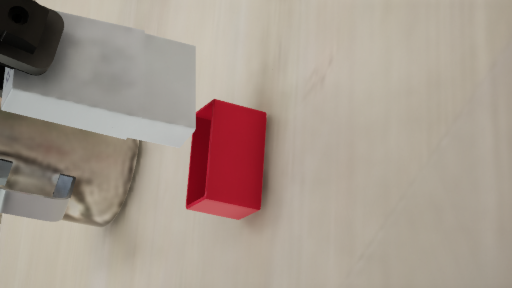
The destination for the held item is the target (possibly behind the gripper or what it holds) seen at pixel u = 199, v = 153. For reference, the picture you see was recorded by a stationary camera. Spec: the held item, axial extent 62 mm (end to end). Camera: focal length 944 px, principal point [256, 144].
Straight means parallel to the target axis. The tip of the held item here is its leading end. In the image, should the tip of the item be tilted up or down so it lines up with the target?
down
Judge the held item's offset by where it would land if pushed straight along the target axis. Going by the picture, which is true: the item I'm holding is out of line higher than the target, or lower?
higher
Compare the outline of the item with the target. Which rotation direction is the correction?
Clockwise
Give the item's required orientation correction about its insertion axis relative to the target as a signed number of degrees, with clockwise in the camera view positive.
9.7°
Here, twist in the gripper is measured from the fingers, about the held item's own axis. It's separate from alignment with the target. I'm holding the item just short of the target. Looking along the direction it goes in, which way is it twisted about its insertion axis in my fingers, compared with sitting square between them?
Counterclockwise
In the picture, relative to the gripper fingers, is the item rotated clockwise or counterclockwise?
It's rotated counterclockwise.
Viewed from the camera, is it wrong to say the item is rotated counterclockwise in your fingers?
No
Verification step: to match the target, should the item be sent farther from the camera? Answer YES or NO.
NO
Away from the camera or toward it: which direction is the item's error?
Away from the camera.
